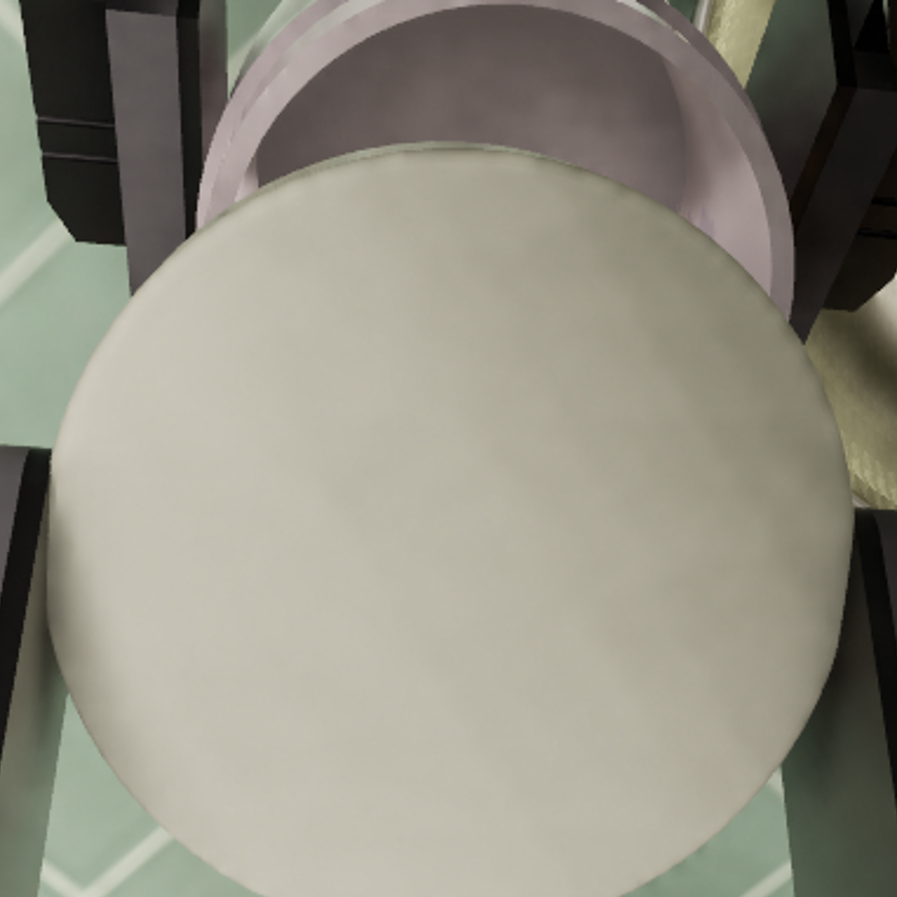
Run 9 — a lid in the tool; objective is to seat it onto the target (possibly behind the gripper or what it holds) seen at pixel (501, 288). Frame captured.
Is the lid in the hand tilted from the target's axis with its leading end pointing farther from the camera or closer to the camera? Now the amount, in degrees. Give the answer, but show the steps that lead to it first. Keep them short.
Leading end at (448, 524)
10 mm back along its center line: (457, 561)
If it were straight, that would be at (455, 585)
The difference has a component of 22.9 px closer to the camera
At about 13.82 px/mm, that's 22.9 / 13.82 = 1.7 mm
Its back end leans asin(1.7 / 10) = 10° that way, so its leading end points farther from the camera
Final answer: Farther, 10 degrees
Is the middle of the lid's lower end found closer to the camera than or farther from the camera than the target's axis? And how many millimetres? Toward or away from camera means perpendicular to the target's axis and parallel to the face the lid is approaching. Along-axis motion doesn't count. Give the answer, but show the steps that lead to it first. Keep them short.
Leading end at (448, 524), target at (501, 288)
Gap along the axis ≈ 16.1 mm
Pushed straight on, it lands at (439, 442)
Its miss has a component of 141.6 px farther from the camera
Scale that way ≈ 12.32 px/mm
Offset = 141.6 / 12.32 = 11.5 mm
Final answer: Farther, 11.5 mm
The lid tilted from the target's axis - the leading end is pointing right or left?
Left
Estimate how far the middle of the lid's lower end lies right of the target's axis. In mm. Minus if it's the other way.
-6.7
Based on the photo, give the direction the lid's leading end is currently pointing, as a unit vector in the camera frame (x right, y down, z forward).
[-0.12, -0.26, 0.96]
